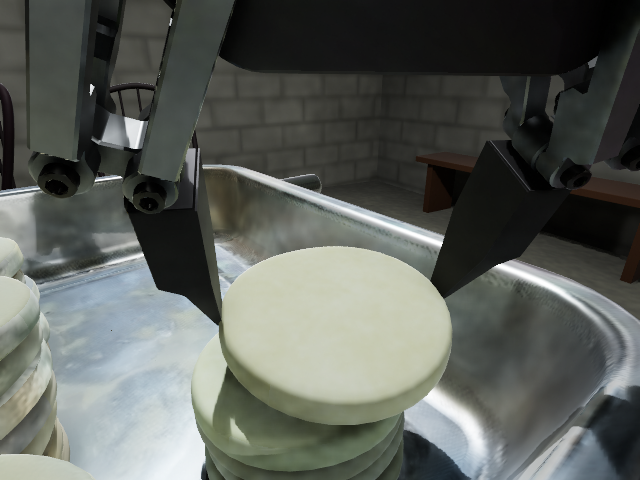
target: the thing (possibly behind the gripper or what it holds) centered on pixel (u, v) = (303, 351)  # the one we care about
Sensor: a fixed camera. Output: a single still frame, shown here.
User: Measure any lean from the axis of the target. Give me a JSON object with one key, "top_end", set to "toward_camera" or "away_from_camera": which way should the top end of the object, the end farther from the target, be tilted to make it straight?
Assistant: {"top_end": "away_from_camera"}
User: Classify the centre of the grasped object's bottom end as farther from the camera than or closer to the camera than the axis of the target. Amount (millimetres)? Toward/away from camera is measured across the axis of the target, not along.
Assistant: 2 mm farther
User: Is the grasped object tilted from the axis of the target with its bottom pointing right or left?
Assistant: Left
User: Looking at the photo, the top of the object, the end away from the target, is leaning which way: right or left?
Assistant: right
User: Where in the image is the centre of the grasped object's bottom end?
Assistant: (334, 321)
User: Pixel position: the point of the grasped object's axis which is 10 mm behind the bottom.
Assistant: (336, 300)
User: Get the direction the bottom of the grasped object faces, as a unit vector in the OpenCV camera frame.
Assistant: [-0.05, 0.84, 0.54]
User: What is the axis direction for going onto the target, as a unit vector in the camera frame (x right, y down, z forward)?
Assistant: [0.00, 0.92, 0.39]
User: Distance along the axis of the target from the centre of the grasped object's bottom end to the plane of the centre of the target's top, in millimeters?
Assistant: 11 mm
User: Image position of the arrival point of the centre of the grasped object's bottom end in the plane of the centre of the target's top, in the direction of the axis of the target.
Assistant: (333, 348)
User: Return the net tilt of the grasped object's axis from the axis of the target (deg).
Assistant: 10
